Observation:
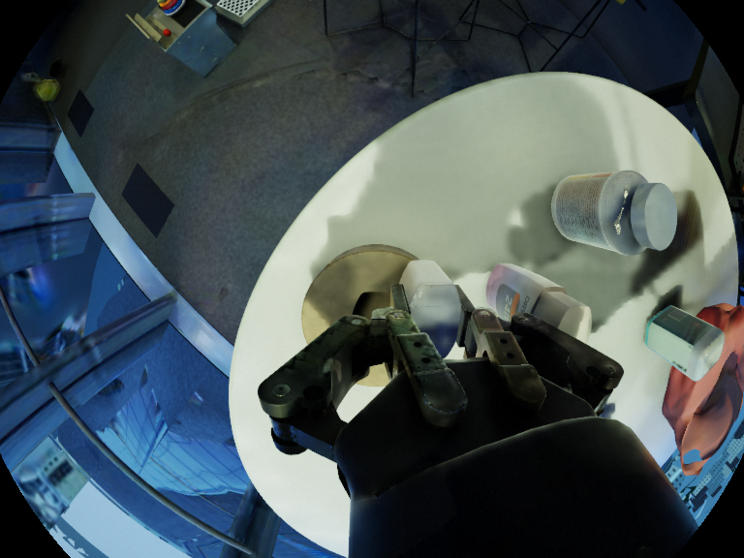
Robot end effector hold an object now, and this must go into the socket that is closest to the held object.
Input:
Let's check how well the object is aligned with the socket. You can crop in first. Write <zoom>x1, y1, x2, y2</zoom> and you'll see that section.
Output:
<zoom>280, 200, 500, 420</zoom>
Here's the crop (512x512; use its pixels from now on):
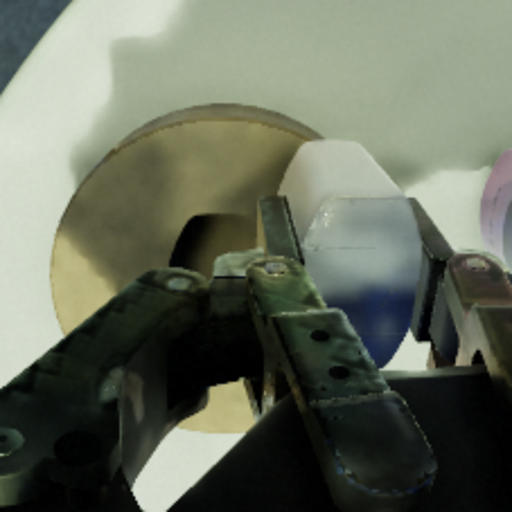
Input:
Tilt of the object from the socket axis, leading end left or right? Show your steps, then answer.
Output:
Leading end at (326, 218)
30 mm back along its center line: (348, 269)
If it were straight, that would be at (342, 256)
The difference has a component of 5.1 px right
At about 4.24 px/mm, that's 5.1 / 4.24 = 1.2 mm
Its rear end leans asin(1.2 / 30) = 2° that way, so its leading end points left
Answer: left
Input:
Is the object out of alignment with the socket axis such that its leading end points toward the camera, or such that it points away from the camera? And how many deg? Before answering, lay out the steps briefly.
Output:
If it were straight, the object would be seen about 19° from end-on
It's seen about 26° from end-on
Its rear end leans 26 - 19 = 7° away from the camera, so its leading end points toward the camera
Answer: toward, 7°
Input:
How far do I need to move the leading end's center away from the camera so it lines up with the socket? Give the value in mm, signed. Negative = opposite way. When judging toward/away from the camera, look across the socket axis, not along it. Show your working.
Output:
Leading end at (326, 218), socket at (222, 292)
Gap along the axis ≈ 5.0 mm
Pushed straight in, it lands at (323, 213)
Its miss has a component of 65.6 px toward the camera
Scale that way ≈ 3.24 px/mm
Offset = 65.6 / 3.24 = 20.2 mm
Answer: 20.2
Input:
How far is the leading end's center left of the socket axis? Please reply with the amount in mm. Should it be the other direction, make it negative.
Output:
-32.1
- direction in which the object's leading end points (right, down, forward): [-0.02, -0.35, 0.94]
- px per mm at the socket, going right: 3.4
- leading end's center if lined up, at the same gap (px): (221, 299)
